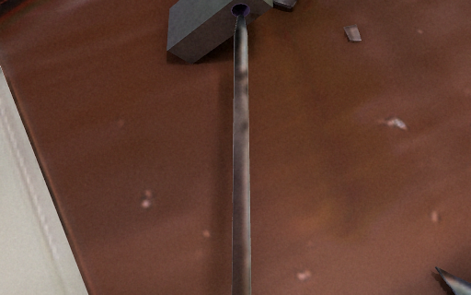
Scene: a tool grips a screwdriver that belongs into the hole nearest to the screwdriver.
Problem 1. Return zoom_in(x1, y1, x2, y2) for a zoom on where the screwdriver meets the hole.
zoom_in(180, 0, 280, 100)
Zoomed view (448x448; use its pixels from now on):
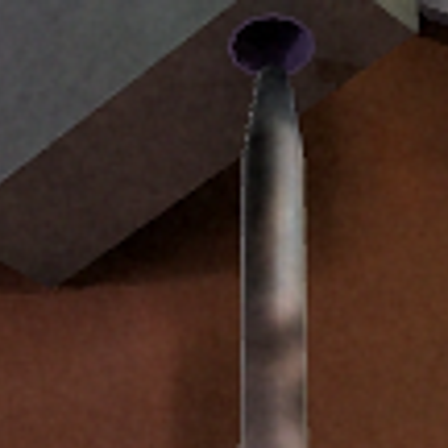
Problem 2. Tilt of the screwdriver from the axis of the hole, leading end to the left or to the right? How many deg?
0°
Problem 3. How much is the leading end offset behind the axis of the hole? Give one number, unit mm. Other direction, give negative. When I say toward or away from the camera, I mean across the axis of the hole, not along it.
0
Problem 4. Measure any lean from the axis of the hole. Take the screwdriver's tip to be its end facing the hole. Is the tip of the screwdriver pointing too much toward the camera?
No
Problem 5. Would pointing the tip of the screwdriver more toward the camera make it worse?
No
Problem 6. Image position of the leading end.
(272,76)
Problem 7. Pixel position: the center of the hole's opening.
(271,46)
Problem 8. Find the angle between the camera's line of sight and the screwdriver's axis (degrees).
41
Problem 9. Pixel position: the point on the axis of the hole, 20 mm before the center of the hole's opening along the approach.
(275,197)
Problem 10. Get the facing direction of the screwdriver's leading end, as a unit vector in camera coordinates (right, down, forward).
[-0.02, -0.84, 0.55]
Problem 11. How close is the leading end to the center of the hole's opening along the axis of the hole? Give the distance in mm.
4 mm
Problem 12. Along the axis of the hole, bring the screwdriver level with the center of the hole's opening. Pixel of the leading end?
(271,49)
